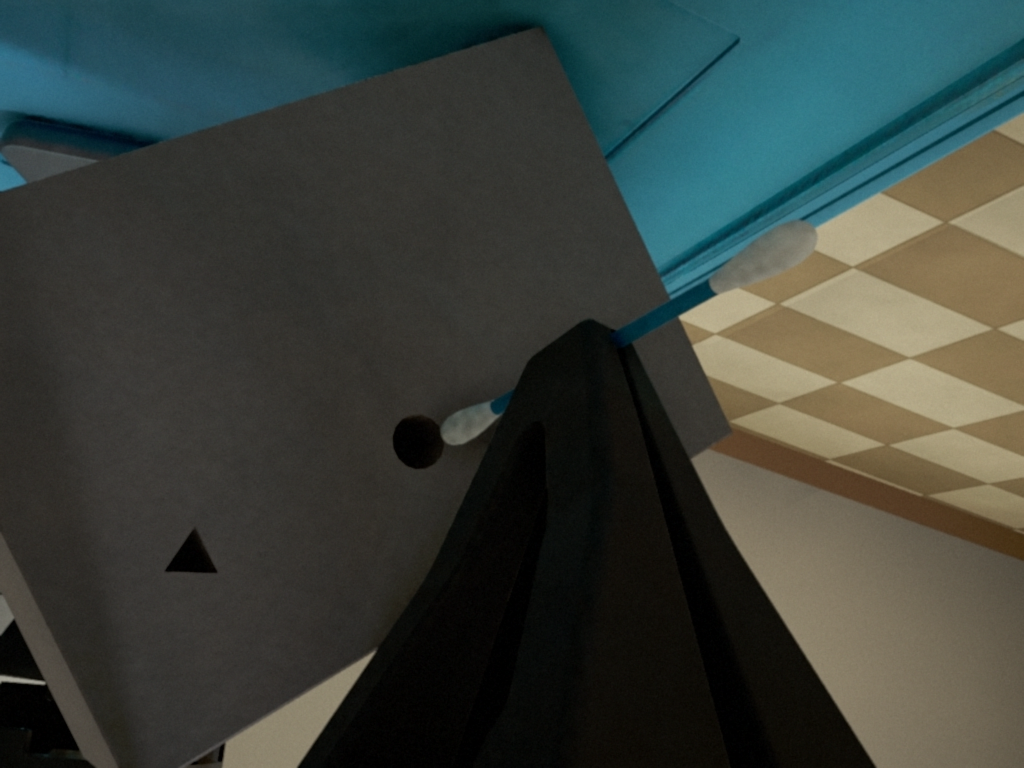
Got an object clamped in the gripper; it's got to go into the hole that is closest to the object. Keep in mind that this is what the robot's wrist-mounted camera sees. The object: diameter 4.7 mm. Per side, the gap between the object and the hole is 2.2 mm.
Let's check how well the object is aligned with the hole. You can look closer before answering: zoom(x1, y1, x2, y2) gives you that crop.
zoom(360, 360, 560, 560)
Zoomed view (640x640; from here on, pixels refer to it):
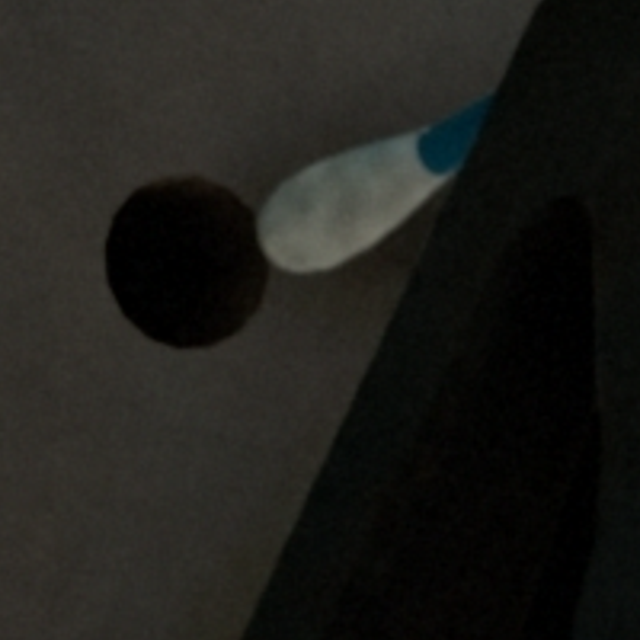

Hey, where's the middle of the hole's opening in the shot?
[187, 261]

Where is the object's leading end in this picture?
[278, 240]

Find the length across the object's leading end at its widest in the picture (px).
82

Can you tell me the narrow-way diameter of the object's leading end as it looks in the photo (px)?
66

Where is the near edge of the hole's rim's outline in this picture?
[108, 288]

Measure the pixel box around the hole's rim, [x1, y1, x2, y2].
[104, 173, 269, 350]

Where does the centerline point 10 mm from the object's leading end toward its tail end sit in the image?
[386, 180]

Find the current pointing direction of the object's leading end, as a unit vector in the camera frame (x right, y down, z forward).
[-0.55, 0.32, 0.77]

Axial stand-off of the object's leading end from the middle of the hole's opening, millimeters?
10 mm

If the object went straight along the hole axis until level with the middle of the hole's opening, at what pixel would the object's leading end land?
[195, 269]

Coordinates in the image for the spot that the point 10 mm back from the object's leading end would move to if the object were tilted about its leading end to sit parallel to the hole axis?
[367, 210]

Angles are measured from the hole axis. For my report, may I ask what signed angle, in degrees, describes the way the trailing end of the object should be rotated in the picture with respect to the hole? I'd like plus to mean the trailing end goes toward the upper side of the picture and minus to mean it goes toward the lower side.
-6°

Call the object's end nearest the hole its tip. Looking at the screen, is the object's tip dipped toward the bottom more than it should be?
Yes

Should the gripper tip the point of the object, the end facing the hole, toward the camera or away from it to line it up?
Away from it

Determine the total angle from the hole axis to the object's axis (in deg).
11
